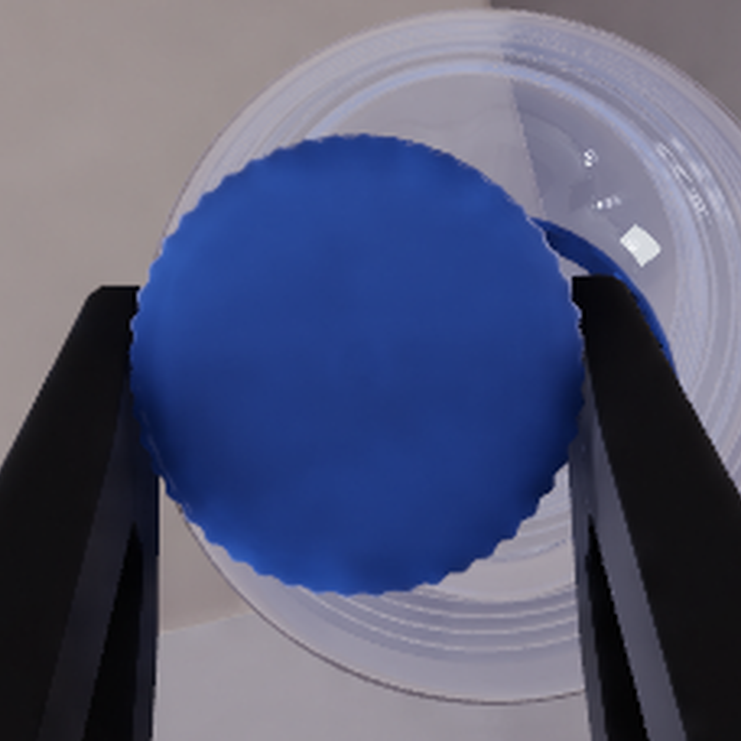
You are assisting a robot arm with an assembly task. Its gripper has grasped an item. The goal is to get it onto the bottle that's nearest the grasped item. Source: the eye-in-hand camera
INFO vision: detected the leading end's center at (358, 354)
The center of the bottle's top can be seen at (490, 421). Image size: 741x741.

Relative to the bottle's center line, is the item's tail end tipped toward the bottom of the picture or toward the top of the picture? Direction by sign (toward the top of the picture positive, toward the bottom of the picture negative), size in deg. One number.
3
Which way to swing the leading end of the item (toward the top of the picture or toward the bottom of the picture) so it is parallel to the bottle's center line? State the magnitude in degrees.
up, 3°
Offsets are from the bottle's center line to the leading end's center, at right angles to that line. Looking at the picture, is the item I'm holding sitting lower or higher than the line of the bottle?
higher
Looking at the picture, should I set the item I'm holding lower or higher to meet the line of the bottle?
lower
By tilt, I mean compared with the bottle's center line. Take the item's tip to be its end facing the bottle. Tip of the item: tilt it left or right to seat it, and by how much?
Right by 2°
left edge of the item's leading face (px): (141, 352)
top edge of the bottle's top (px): (489, 244)
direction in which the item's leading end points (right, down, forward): [0.06, 0.12, 0.99]
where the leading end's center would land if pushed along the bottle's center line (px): (366, 337)
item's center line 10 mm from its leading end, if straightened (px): (351, 369)
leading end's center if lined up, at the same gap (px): (493, 445)
